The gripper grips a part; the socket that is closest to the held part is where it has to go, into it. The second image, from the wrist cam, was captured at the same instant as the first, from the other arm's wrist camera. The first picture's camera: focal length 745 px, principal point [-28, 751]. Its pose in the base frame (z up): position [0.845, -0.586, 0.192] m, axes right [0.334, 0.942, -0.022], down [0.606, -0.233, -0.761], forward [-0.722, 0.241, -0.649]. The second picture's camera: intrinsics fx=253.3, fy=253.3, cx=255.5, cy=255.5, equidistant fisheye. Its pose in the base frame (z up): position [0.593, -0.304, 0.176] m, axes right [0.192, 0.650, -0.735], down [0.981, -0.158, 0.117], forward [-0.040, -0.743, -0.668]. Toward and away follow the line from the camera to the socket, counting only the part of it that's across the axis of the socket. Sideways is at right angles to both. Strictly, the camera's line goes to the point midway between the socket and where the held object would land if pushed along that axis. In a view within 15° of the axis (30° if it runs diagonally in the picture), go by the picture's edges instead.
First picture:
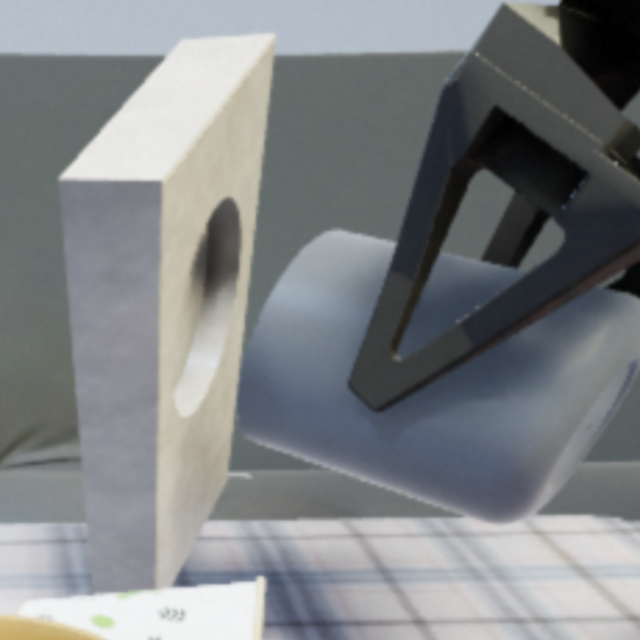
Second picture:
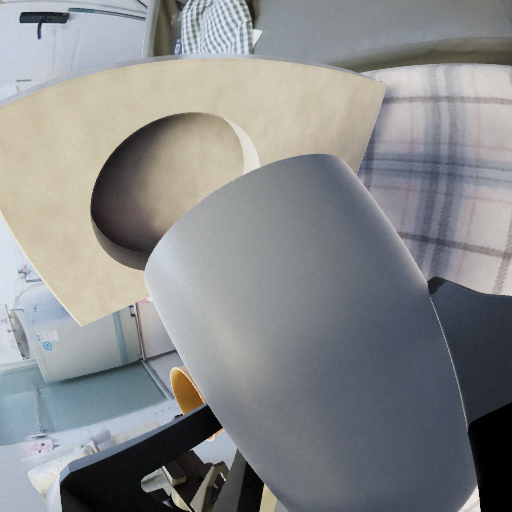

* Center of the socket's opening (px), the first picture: [208, 314]
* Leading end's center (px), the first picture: [295, 343]
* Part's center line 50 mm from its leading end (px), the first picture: [422, 380]
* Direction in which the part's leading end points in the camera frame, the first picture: [-0.67, -0.54, 0.51]
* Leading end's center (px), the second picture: [254, 238]
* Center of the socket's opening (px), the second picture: [183, 203]
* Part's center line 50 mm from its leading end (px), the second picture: [336, 376]
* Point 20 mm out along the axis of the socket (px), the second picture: [205, 234]
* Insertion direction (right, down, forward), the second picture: [-0.56, -0.66, 0.50]
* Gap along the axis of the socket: 33.1 mm
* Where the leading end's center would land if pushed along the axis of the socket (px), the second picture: [208, 187]
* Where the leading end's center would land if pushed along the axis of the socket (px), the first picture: [210, 335]
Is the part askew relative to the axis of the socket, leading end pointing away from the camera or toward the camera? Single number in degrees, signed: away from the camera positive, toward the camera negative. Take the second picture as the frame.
-15
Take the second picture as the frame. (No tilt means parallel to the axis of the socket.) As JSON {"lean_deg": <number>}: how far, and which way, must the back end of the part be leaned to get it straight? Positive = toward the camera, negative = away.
{"lean_deg": 15}
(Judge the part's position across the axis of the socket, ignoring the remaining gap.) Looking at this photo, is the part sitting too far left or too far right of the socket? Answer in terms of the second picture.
It's sitting too far right.
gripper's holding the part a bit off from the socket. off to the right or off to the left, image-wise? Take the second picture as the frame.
to the right
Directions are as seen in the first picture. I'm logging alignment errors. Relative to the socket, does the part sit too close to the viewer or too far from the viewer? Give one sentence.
It sits too far from the viewer.
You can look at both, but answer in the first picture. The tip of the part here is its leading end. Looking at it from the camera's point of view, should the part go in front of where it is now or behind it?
front
